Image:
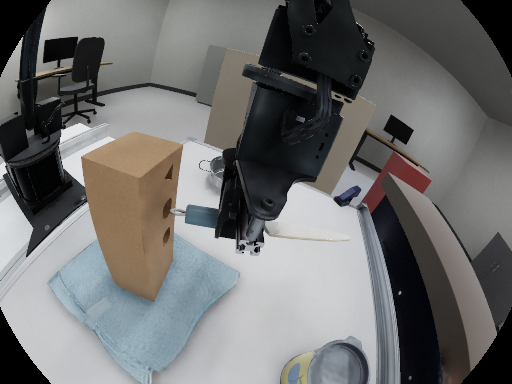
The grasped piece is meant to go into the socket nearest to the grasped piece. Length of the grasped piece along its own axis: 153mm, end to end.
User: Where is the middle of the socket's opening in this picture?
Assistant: (167, 209)

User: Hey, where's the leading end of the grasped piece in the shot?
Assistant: (169, 210)

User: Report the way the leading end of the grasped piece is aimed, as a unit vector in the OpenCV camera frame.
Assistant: [-0.96, -0.18, -0.21]

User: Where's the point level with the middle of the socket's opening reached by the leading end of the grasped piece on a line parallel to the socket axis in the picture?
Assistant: (167, 209)

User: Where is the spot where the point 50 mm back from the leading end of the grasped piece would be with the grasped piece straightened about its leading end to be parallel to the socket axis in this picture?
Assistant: (234, 231)

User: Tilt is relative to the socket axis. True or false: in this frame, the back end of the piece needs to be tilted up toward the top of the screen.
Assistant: False

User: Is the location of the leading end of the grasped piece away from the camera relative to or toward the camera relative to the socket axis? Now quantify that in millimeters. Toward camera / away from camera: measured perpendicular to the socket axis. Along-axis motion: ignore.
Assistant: Can't tell exactly from this view: probably between 8 mm toward and 3 mm away. A closer look or another angle would help.

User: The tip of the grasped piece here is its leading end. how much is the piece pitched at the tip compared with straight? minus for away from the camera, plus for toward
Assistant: +5°
